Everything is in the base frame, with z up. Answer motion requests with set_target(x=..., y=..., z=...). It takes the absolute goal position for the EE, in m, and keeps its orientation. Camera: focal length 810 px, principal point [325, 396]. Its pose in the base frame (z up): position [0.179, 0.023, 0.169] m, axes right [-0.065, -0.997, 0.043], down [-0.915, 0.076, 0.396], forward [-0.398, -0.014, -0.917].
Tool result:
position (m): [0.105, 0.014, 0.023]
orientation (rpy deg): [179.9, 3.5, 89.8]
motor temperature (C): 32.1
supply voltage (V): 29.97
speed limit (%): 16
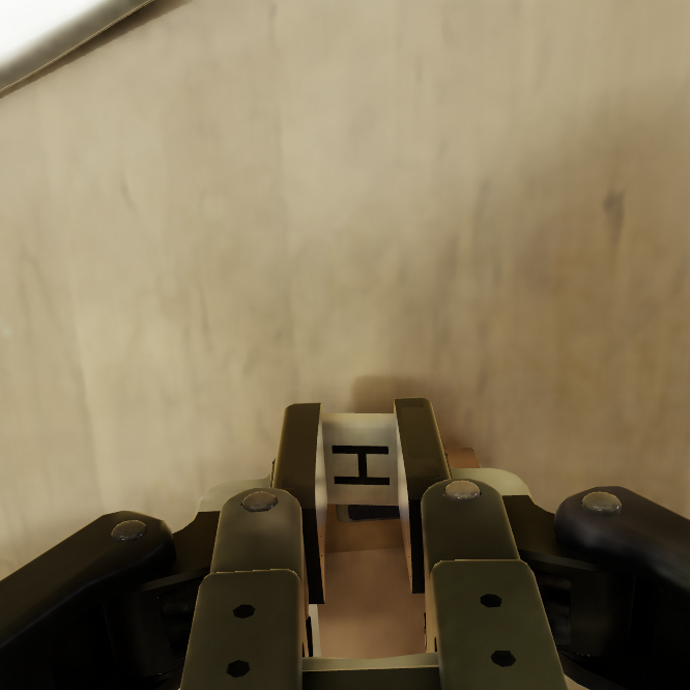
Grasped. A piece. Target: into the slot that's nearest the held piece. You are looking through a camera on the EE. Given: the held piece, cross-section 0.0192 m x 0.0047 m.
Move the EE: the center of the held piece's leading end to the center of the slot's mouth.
set_target(x=0.103, y=0.007, z=0.023)
